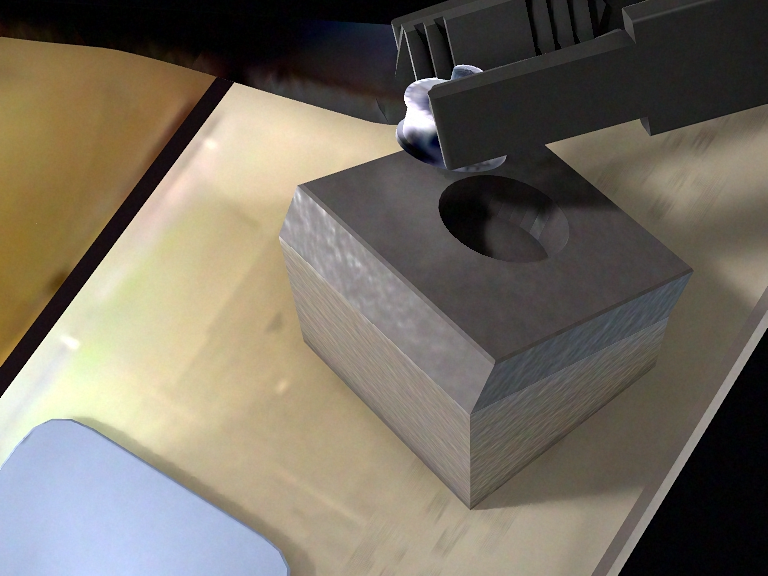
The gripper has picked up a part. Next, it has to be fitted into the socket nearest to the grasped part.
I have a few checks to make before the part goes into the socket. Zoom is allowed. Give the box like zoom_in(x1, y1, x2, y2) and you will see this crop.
zoom_in(270, 0, 640, 370)
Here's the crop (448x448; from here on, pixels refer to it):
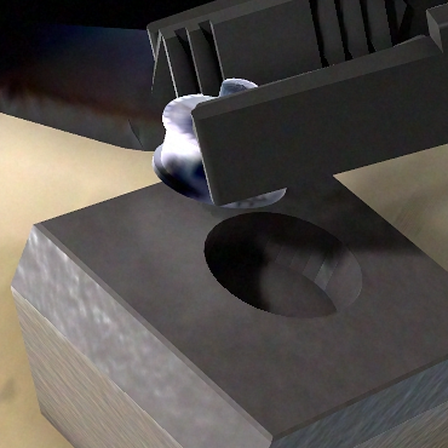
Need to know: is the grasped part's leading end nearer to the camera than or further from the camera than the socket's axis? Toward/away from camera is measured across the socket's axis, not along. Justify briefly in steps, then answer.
Leading end at [219, 174], socket at [284, 263]
Gap along the axis ≈ 6.3 mm
Pushed straight in, it lands at [206, 205]
Its miss has a component of 22.0 px further from the camera
Scale that way ≈ 3.41 px/mm
Offset = 22.0 / 3.41 = 6.5 mm
So: further
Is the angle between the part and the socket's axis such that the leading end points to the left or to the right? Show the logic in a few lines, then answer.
Leading end at [219, 174]
10 mm back along its center line: [236, 119]
If it were straight, that would be at [240, 124]
The difference has a component of 5.8 px to the left
At about 6.33 px/mm, that's 5.8 / 6.33 = 0.9 mm
Its back end leans asin(0.9 / 10) = 5° that way, so its leading end points to the right
So: right
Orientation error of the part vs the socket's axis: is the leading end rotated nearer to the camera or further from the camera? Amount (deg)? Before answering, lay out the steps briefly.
Leading end at [219, 174]
10 mm back along its center line: [236, 119]
If it were straight, that would be at [240, 124]
The difference has a component of 4.1 px further from the camera
At about 3.25 px/mm, that's 4.1 / 3.25 = 1.3 mm
Its back end leans asin(1.3 / 10) = 7° that way, so its leading end points nearer to the camera
So: nearer, 7°
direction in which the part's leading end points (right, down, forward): [-0.26, 0.83, 0.49]
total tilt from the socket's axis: 9°
